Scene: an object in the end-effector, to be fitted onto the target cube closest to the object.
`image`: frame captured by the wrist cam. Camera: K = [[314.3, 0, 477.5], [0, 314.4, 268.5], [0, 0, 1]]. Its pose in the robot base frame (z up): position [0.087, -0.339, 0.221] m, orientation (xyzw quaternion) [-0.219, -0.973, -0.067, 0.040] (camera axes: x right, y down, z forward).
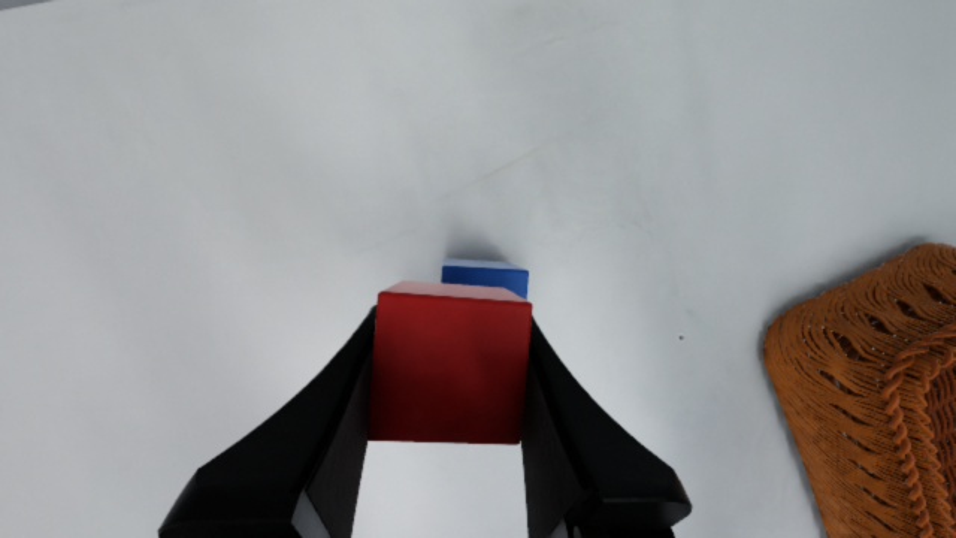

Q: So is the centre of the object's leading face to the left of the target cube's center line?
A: Yes
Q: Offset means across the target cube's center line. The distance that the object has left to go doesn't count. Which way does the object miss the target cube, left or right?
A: left
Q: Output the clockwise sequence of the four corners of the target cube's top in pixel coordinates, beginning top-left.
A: [441, 265], [530, 270], [522, 354], [437, 352]
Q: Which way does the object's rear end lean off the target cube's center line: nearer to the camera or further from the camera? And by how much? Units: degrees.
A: Nearer, 4 degrees
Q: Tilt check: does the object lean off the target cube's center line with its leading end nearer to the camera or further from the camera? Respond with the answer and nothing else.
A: Further
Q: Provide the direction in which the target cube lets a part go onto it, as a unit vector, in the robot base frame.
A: [0.00, 0.00, -1.00]
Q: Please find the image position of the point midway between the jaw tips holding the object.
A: [452, 324]
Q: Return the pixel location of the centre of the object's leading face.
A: [450, 333]
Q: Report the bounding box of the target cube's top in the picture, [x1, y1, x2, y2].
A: [437, 265, 530, 354]
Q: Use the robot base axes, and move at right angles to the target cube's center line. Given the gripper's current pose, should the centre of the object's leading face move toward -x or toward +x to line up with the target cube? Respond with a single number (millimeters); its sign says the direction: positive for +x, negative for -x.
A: -18.5
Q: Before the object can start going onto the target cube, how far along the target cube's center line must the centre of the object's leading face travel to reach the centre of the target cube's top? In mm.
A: Unclear at this size: about 20 to 39 mm. A closer look would settle it.
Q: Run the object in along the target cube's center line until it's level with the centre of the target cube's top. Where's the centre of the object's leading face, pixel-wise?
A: [449, 316]
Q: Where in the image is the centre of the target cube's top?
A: [483, 311]
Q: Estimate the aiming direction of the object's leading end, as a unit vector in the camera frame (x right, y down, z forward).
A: [-0.09, -0.04, 0.99]
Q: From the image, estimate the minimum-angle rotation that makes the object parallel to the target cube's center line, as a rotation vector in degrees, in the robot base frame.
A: [-4, 1, 0]
